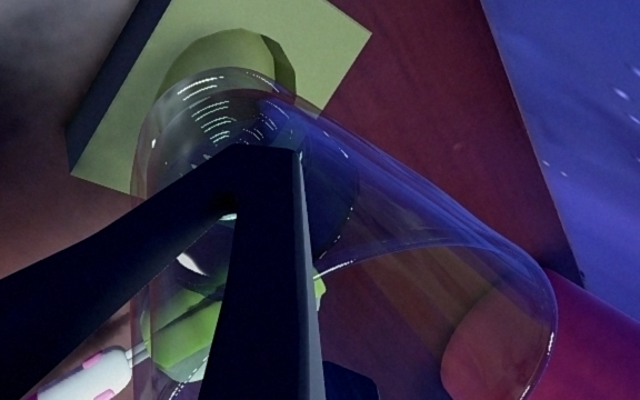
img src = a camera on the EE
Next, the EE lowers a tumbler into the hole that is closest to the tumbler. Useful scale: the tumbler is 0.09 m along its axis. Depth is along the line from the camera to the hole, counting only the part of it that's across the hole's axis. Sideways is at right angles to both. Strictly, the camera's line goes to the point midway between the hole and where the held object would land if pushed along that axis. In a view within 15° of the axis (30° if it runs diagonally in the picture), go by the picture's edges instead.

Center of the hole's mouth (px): (228, 101)
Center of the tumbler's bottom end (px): (217, 139)
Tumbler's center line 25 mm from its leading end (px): (240, 182)
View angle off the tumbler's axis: 37 deg
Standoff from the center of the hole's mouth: 27 mm
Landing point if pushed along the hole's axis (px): (193, 109)
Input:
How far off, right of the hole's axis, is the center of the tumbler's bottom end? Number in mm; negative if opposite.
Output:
-14
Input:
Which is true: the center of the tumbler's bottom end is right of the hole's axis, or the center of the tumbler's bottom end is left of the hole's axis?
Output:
Left
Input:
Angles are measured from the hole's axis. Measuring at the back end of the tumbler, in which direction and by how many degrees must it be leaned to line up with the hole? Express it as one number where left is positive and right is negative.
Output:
-6°
